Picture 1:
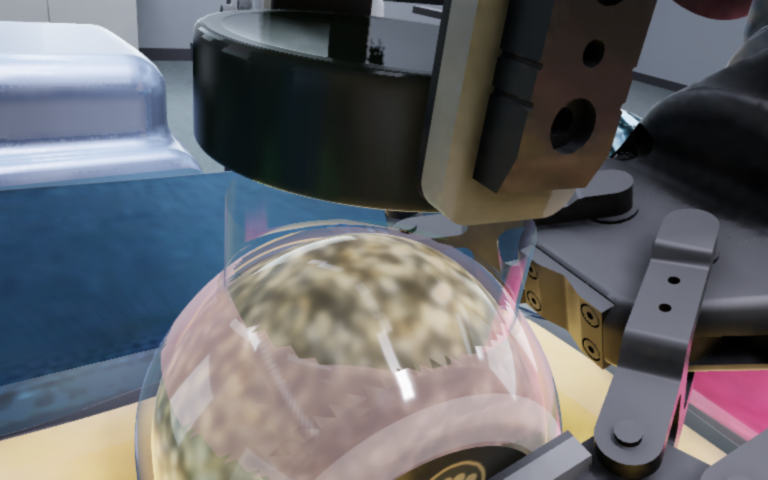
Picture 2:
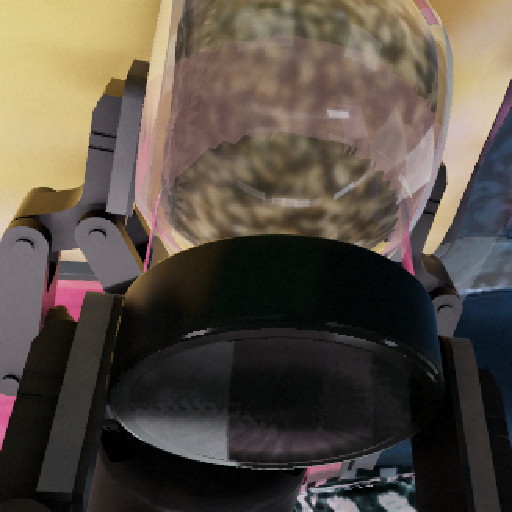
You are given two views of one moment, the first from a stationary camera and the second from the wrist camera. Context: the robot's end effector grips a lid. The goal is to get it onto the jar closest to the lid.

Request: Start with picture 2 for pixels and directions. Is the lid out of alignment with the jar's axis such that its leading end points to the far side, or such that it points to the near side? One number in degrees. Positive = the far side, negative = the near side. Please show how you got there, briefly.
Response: If it were straight, the lid would be seen about 60° from end-on
It's seen about 59° from end-on
Its tail end leans 60 - 59 = 1° to the near side, so its leading end points to the far side
Final answer: 1
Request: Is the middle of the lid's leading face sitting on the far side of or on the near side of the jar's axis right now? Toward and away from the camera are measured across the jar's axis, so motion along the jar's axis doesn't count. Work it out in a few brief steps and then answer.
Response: Picture 2: leading end at (281, 328), jar at (282, 249)
Picture 1: leading end at (379, 141), jar at (378, 249)
Let g be the gap along the axis, d the offset away from picture 2's camera, and s the offset to the right in picture 2
s ≈ 0.3 mm
In picture 2 it looks 16.5 mm out along the axis: 0.8 g + 0.6 d = 16.5
In picture 1 it looks -2.7 mm across the axis (right is positive): 0.75 d - 0.66 s = -2.7
Solving: g = 23.1 mm, d = -3.3 mm
Final answer: Near side
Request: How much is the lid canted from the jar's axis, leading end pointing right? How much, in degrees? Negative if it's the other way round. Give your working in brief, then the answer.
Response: Leading end at (281, 328)
10 mm back along its center line: (280, 371)
If it were straight, that would be at (279, 372)
The difference has a component of 0.6 px right
At about 5.01 px/mm, that's 0.6 / 5.01 = 0.1 mm
Its tail end leans asin(0.1 / 10) = 1° that way, so its leading end points left
Final answer: -1
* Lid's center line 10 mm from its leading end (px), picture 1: (385, 86)
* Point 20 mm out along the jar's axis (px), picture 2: (279, 324)
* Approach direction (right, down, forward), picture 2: [-0.04, -0.78, 0.62]
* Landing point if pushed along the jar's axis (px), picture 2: (284, 241)
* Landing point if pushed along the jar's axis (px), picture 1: (364, 252)
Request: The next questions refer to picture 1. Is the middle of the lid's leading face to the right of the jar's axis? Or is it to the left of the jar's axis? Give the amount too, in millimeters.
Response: 2.7 mm left
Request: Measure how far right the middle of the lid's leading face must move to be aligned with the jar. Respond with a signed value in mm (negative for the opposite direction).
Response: 2.7
